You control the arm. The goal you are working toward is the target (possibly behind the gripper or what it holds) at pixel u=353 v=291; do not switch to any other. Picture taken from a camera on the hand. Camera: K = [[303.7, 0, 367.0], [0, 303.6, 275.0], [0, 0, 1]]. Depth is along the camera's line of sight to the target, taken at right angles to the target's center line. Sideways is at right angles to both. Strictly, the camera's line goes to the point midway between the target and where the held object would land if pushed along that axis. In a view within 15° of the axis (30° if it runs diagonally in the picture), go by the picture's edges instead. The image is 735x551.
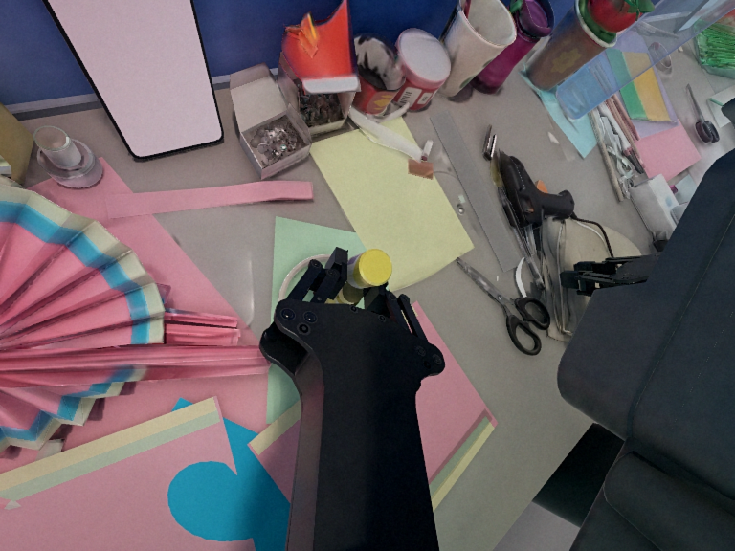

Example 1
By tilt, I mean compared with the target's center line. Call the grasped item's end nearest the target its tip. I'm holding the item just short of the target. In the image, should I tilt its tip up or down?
Down
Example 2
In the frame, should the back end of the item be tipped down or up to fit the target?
up
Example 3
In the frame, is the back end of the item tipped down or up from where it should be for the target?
down
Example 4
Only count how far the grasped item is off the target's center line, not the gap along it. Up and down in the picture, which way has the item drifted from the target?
Up
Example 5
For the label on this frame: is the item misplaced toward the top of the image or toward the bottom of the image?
Top
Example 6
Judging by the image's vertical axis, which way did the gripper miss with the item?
Up
